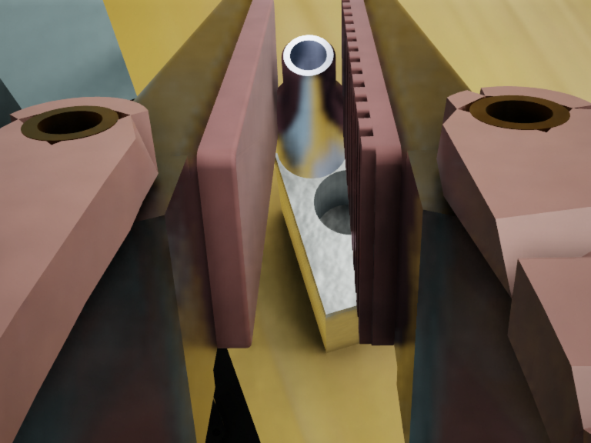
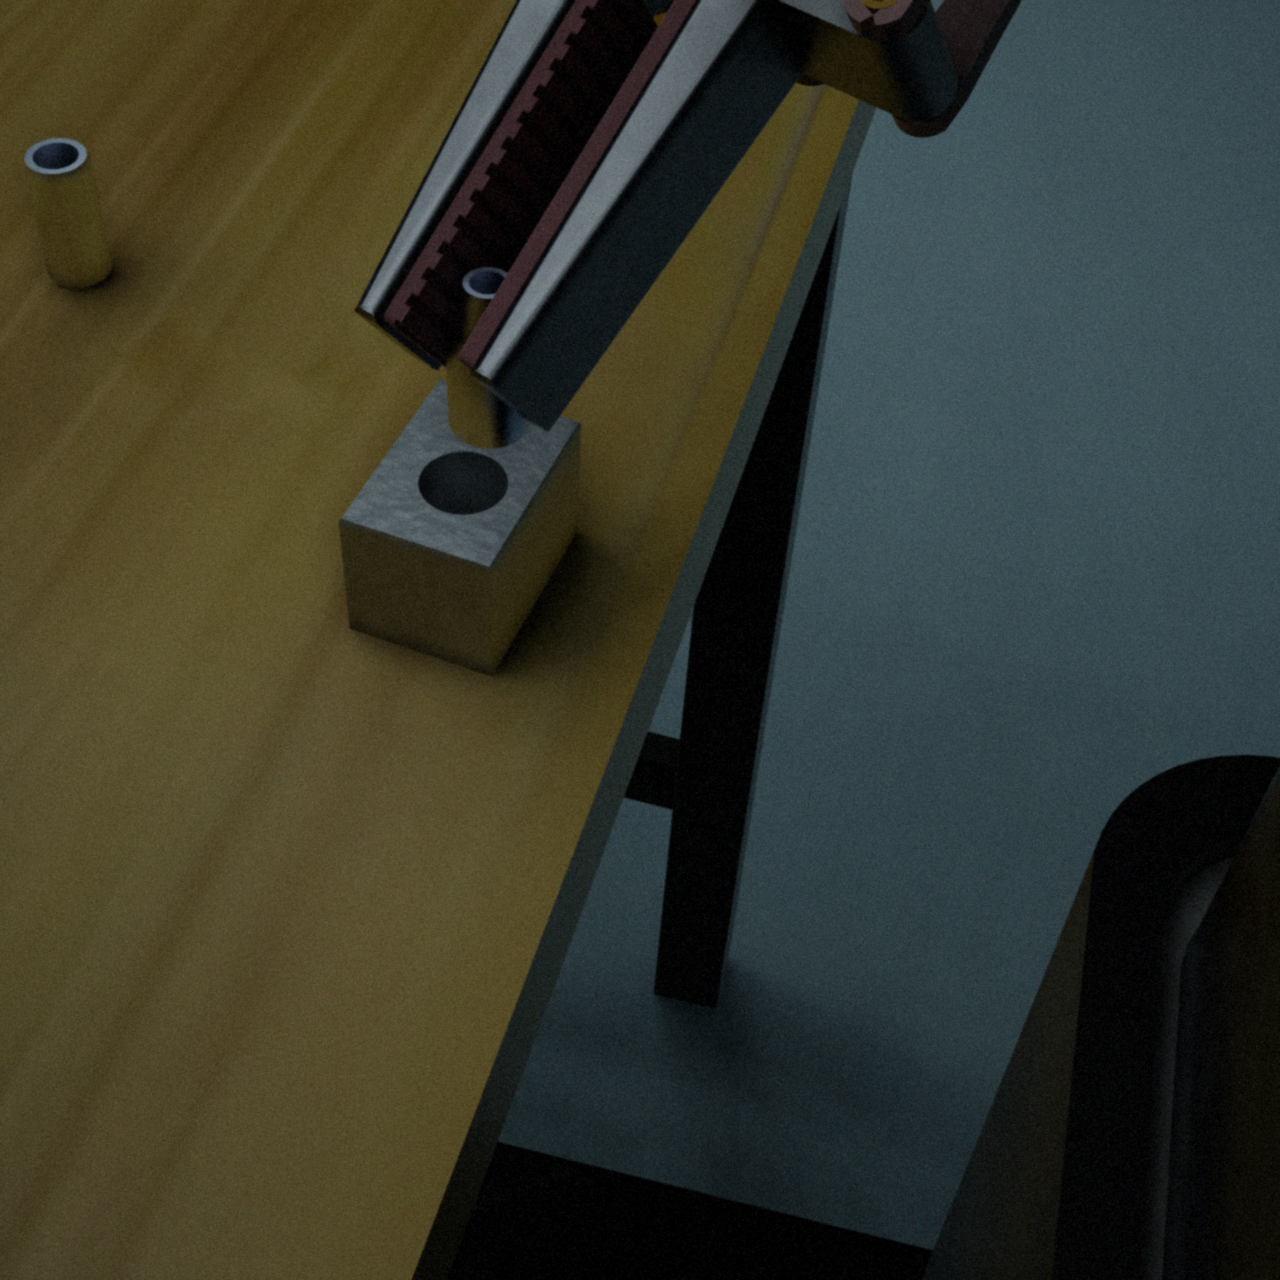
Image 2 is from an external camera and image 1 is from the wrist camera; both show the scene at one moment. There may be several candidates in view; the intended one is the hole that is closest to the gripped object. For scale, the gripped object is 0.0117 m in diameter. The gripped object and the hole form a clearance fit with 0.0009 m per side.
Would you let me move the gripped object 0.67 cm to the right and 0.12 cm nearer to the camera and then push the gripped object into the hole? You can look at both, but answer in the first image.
Yes. It's already straight, so go ahead.
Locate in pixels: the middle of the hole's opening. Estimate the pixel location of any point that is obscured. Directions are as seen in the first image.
x=350, y=201
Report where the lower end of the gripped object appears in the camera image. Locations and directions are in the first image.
x=312, y=148
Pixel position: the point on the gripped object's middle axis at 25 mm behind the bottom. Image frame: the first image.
x=308, y=55
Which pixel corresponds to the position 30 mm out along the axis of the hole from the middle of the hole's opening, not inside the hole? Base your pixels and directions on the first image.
x=354, y=111
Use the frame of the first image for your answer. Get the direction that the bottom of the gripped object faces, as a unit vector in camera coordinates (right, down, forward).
[0.04, 0.41, 0.91]
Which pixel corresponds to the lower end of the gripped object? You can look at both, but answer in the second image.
x=489, y=422
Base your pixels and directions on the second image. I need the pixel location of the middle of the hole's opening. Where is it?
x=463, y=482
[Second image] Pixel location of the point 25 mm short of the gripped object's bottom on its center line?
x=487, y=282
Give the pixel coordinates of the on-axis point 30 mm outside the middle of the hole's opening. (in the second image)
x=458, y=329
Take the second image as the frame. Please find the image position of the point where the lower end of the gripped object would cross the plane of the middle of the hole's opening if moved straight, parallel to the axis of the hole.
x=490, y=507
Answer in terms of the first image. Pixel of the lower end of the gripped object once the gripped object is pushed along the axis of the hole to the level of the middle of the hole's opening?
x=314, y=196
